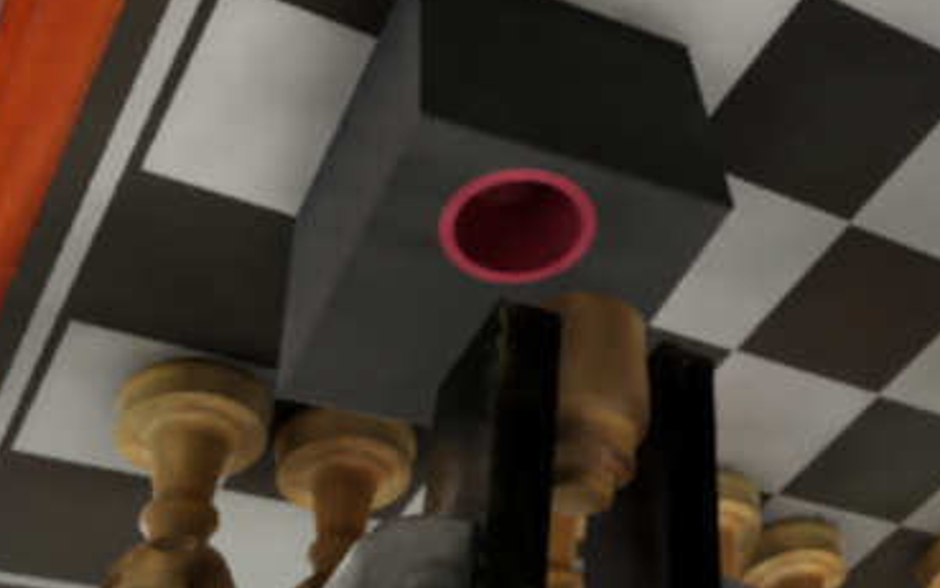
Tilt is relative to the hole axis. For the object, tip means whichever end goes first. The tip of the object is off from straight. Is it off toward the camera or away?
toward
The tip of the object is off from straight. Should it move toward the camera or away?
away
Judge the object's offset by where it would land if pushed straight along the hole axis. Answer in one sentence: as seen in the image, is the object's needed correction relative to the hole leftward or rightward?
Its needed correction is leftward.
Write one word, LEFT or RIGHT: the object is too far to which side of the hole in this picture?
RIGHT
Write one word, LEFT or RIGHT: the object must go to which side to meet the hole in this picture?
LEFT
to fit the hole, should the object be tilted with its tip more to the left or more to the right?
left
